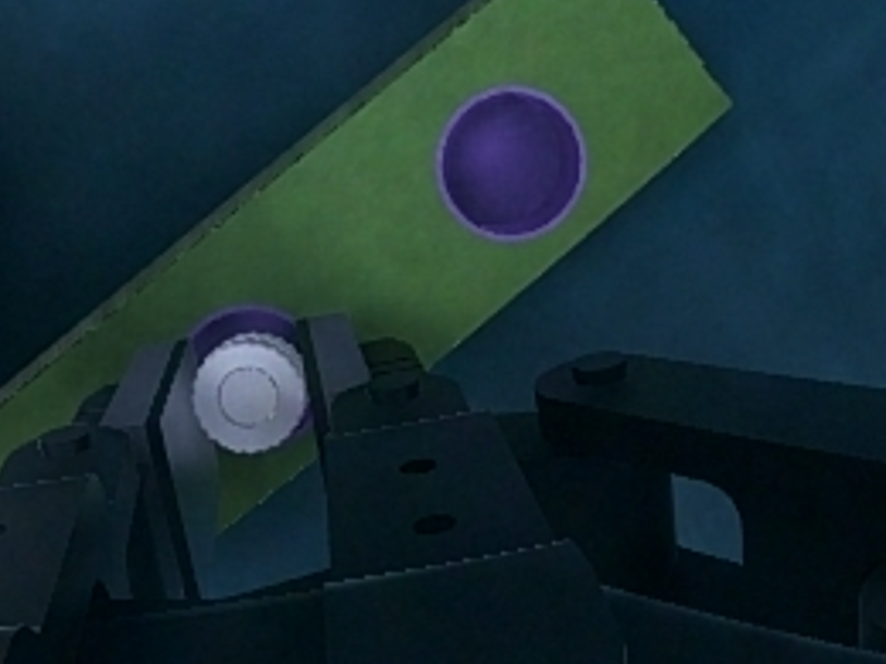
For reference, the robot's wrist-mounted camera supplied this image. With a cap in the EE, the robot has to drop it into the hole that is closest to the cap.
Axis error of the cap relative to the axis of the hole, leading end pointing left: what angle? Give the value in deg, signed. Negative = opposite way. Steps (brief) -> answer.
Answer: Leading end at [256, 385]
10 mm back along its center line: [252, 391]
If it were straight, that would be at [256, 405]
The difference has a component of 4.8 px left
At about 7.69 px/mm, that's 4.8 / 7.69 = 0.6 mm
Its tail end leans asin(0.6 / 10) = 3° that way, so its leading end points right
Answer: -3

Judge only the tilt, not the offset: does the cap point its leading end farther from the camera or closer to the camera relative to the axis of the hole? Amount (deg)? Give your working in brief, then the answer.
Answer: Leading end at [256, 385]
10 mm back along its center line: [252, 391]
If it were straight, that would be at [256, 405]
The difference has a component of 13.7 px closer to the camera
At about 7.31 px/mm, that's 13.7 / 7.31 = 1.9 mm
Its tail end leans asin(1.9 / 10) = 11° that way, so its leading end points farther from the camera
Answer: 11° farther

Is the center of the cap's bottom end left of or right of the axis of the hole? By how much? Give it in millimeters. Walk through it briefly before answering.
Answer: Leading end at [256, 385], hole at [250, 380]
Gap along the axis ≈ 1.8 mm
Pushed straight in, it lands at [256, 381]
Its miss has a component of 5.9 px right
Scale that way ≈ 7.1 px/mm
Offset = 5.9 / 7.1 = 0.8 mm
Answer: 0.8 mm right

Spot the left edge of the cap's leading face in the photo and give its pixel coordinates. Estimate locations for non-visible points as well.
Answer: [202, 384]

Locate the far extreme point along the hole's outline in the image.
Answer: [250, 447]

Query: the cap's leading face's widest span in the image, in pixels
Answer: 109

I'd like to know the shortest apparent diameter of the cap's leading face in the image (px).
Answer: 106

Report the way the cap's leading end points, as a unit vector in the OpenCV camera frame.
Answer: [0.00, 0.14, 0.99]
